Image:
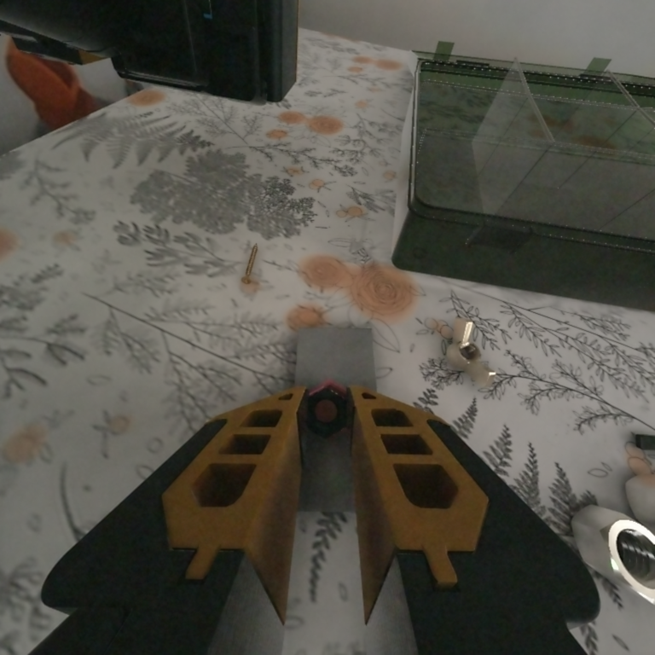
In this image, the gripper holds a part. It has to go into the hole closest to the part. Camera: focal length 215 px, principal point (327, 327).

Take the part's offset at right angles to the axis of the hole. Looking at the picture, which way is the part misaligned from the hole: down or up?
Down
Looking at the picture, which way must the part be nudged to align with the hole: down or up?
Up
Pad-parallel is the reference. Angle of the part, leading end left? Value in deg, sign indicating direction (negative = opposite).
0
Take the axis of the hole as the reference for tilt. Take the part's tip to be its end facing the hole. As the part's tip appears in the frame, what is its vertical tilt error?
Tip tilted up
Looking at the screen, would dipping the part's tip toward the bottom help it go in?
Yes
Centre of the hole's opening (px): (329, 408)
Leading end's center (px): (326, 410)
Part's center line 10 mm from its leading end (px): (325, 412)
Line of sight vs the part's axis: 6°
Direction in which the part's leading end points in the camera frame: [0.01, 0.26, 0.96]
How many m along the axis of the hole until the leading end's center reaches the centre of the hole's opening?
Can't tell exactly when looking along the axis: roughly 0.0000 to 0.0120 m. A side view would settle it.
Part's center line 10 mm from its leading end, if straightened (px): (326, 408)
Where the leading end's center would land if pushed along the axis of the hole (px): (325, 410)
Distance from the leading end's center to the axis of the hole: 0.0022 m
